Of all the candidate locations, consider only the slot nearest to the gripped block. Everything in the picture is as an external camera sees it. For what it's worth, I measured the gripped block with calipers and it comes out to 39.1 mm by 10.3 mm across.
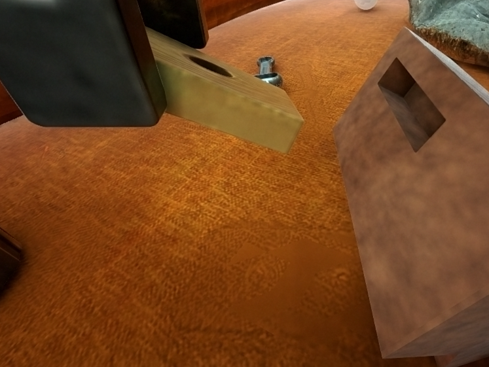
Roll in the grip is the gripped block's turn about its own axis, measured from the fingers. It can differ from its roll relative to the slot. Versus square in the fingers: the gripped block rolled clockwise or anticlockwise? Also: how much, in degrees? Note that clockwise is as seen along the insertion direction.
18° anticlockwise

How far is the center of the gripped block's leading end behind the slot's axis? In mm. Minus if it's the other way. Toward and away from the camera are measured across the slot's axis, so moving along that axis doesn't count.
+15.3

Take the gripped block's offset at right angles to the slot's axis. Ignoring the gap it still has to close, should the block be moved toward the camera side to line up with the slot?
Yes

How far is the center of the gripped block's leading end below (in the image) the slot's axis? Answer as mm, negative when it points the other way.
+21.3

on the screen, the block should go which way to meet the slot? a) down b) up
b

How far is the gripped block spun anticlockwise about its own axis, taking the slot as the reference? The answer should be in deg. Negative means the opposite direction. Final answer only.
+18

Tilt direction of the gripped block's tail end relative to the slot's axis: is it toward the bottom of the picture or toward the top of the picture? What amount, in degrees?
1° up
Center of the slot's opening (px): (404, 98)
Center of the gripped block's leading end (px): (286, 117)
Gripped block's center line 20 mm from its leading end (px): (223, 91)
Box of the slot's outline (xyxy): [377, 56, 446, 153]
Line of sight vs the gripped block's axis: 76°
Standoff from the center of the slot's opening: 28.1 mm
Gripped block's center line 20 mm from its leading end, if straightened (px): (223, 92)
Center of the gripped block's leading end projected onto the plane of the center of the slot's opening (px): (357, 144)
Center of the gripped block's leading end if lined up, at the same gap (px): (328, 56)
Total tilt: 1°
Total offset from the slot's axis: 26.3 mm
